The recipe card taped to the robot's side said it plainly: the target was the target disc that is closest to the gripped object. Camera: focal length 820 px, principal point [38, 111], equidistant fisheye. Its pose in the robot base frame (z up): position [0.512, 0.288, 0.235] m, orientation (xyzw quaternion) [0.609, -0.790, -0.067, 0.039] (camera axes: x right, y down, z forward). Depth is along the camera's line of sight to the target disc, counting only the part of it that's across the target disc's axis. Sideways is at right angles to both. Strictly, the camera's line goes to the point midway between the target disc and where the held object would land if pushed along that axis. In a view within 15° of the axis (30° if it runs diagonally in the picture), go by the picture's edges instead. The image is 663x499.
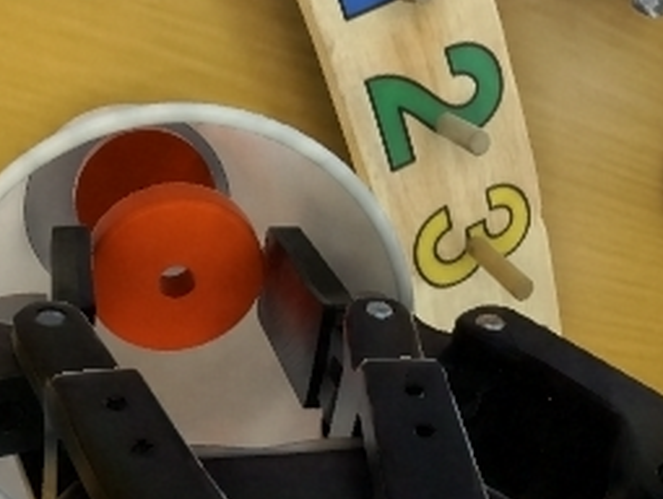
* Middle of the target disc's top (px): [146, 201]
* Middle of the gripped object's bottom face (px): [170, 257]
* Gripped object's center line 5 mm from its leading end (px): [173, 270]
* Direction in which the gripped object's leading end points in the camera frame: [0.01, -0.36, 0.93]
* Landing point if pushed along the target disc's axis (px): [150, 208]
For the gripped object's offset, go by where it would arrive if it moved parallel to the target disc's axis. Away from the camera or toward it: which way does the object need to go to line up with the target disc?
toward
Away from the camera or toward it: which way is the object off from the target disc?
away
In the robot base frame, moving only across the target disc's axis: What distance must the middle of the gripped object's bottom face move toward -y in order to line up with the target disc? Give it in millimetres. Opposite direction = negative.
-1
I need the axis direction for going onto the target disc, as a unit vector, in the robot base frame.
[0.00, 0.00, -1.00]
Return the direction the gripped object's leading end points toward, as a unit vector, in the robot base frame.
[0.21, -0.05, -0.98]
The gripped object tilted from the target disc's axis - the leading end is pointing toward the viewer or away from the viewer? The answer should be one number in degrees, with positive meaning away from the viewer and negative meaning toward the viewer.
-11
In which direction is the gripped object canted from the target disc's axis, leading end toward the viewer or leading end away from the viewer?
Toward
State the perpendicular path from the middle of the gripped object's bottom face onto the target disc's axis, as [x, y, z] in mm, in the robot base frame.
[2.1, 0.6, 0.0]
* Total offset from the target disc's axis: 2 mm
